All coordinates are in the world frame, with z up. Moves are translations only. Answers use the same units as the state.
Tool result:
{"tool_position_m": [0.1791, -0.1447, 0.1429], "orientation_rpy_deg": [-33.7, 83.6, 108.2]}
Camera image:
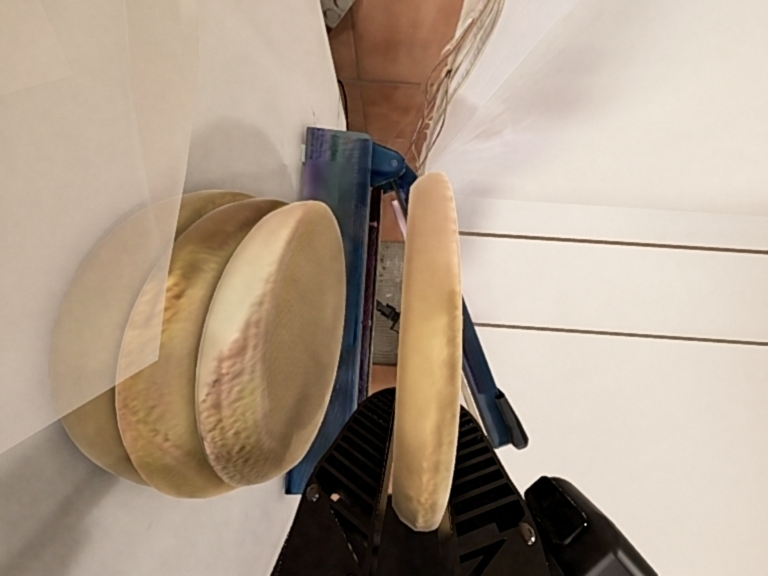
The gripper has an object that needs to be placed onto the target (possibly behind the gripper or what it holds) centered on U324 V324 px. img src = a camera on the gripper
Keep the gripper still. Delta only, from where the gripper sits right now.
[0.0000, 0.0000, 0.0000]
